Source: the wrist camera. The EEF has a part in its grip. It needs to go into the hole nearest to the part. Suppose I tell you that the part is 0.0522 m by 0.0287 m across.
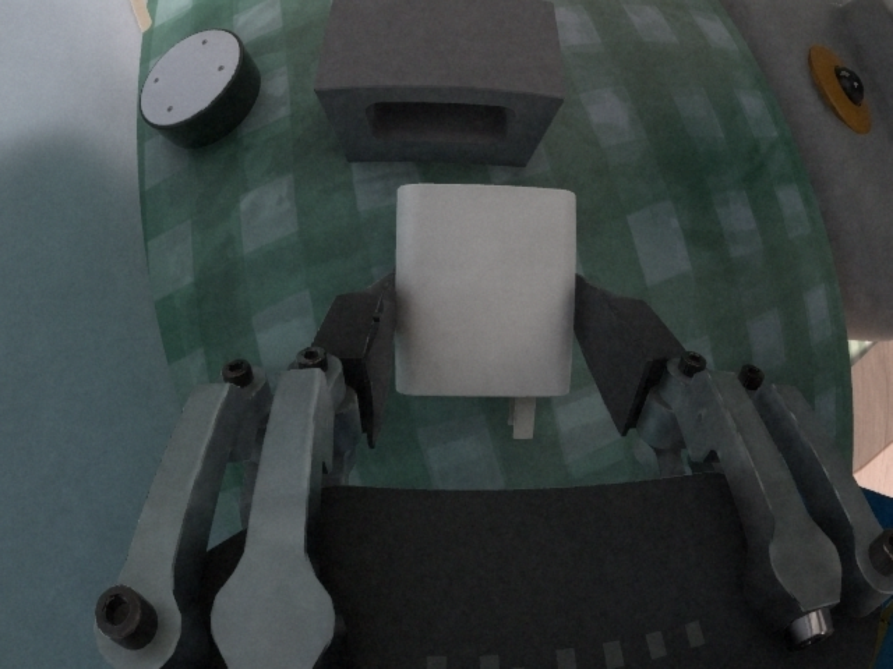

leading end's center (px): [485, 195]
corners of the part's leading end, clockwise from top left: [394, 183], [581, 190], [555, 207], [405, 203]
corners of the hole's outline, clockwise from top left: [362, 102], [519, 108], [504, 145], [373, 141]
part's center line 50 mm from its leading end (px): [482, 355]
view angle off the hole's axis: 60 degrees
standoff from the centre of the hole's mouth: 34.8 mm
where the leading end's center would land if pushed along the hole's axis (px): [484, 101]
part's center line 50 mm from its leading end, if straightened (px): [483, 358]
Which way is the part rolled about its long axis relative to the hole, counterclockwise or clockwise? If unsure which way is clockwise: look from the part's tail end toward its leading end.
counterclockwise
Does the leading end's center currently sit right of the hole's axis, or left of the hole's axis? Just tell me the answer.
right
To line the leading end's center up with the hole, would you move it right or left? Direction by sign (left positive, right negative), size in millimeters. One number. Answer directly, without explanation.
15.5
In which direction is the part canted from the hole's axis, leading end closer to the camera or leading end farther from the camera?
closer
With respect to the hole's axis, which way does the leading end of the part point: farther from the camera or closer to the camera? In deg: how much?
closer, 7 degrees
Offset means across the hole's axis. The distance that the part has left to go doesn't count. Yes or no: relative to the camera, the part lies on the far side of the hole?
No
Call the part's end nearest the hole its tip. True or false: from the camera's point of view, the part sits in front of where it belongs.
True
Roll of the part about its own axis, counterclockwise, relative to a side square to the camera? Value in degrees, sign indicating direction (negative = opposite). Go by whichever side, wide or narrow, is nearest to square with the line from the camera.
-5
